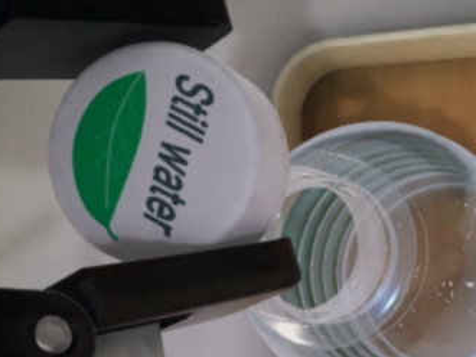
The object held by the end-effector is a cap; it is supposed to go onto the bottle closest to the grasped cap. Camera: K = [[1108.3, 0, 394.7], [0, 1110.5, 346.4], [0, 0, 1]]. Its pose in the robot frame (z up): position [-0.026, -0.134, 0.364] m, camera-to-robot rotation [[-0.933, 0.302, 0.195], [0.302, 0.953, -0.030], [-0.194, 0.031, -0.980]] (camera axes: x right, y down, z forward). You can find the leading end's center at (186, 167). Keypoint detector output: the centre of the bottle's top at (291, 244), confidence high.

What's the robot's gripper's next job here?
Swing the cap's rear end 3° away from the viewer, pivoting on its leading end. Shift the cap 7.2 mm toward the bottom of the picture and 16.5 mm toward the viewer. Then slide it straight on.
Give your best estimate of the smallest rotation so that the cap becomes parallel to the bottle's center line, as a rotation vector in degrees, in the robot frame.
[1, 3, 0]
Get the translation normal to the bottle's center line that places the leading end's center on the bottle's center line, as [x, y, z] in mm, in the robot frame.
[-9.7, 15.1, 0.0]
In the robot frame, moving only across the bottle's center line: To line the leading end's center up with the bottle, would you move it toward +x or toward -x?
-x
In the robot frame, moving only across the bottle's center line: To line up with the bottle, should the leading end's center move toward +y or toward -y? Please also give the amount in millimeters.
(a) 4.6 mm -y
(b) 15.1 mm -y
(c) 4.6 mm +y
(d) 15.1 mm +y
d
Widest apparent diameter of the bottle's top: 160 px
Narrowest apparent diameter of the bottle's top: 152 px
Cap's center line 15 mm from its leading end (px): (151, 153)
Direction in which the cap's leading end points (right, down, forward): [0.15, -0.03, 0.99]
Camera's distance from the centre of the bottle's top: 17.9 cm
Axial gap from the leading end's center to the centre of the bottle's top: 9.3 mm
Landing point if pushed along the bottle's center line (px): (208, 174)
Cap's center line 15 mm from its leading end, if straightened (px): (146, 153)
